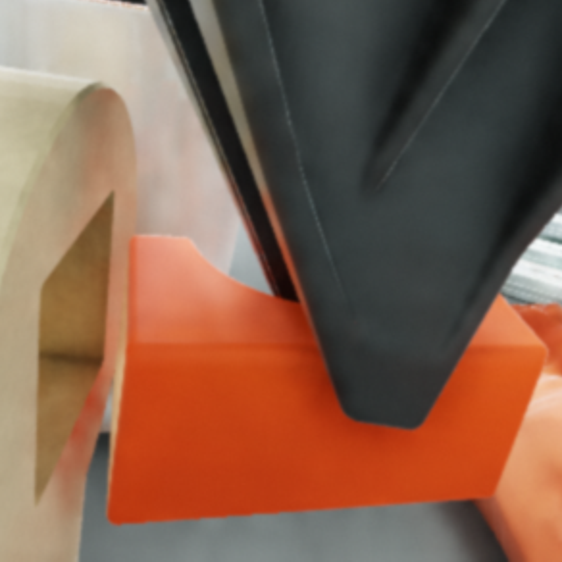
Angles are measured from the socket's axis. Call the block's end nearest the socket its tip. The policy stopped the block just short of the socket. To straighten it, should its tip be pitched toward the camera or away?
Its tip should be pitched away from the camera.
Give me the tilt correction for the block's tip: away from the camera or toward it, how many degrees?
Away from the camera, 11°
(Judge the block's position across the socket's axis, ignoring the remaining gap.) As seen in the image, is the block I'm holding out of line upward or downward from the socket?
downward
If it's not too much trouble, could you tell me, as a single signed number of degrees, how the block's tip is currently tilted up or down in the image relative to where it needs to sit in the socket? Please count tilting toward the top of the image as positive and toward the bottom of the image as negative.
-6°
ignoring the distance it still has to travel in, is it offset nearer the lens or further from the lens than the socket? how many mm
further from the lens, 8 mm
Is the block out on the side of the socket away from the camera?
Yes
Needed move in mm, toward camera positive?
8 mm
